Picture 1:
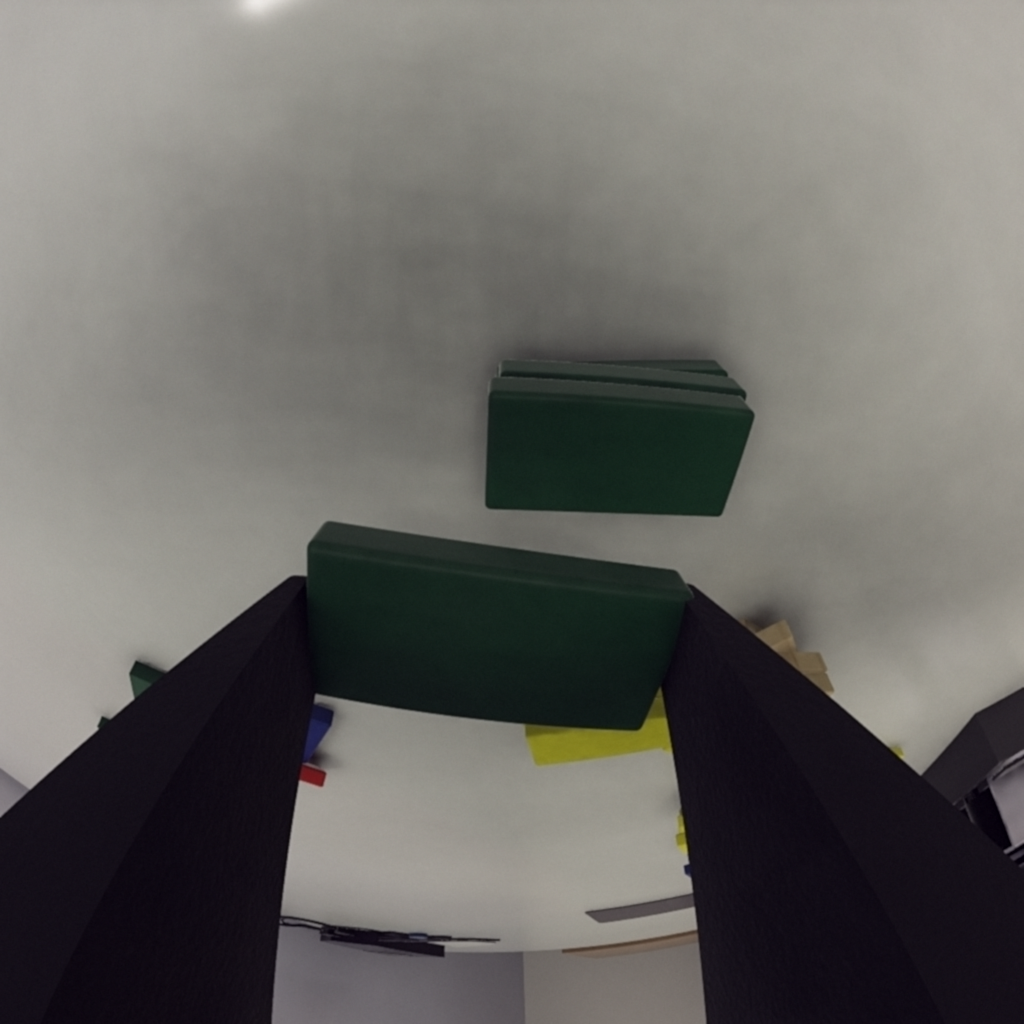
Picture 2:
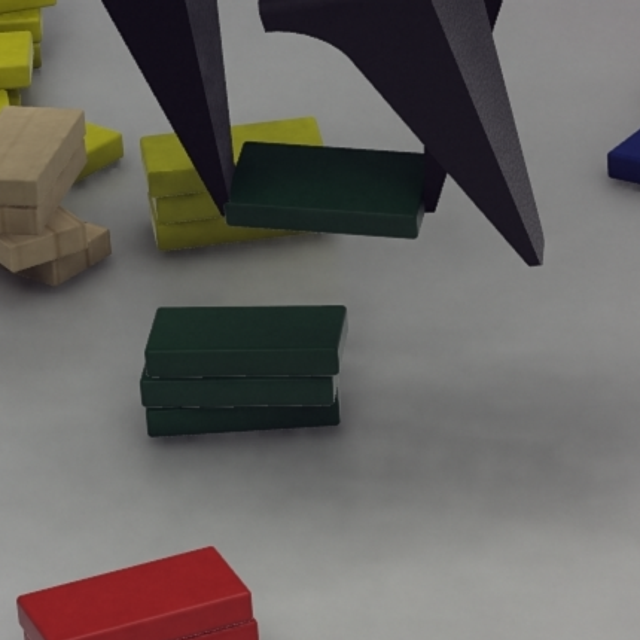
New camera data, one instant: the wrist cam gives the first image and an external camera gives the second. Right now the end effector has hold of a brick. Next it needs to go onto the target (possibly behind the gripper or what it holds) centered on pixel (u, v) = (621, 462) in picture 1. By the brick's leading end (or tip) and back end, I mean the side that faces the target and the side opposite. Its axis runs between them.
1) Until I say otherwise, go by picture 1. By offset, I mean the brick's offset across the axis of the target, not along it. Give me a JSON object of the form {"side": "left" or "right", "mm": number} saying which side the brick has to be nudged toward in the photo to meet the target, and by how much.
{"side": "right", "mm": 20.8}

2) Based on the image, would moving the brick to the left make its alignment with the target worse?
Yes

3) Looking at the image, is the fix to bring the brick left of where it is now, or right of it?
The fix is to bring it right.

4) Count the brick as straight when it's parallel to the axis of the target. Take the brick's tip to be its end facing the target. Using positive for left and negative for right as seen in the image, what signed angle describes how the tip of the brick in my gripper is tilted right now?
4°

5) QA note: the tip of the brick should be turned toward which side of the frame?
Right

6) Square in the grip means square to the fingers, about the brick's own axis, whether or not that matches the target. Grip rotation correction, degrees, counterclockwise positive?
+7°

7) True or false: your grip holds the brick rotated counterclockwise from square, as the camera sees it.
False

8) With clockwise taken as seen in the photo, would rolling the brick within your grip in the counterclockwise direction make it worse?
No

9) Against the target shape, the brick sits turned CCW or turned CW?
CW

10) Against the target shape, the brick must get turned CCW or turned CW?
CCW

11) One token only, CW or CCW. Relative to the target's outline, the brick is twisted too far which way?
CW

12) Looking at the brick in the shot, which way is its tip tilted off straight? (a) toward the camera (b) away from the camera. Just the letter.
b

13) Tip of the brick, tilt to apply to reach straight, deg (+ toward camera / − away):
15°

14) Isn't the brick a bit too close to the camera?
No
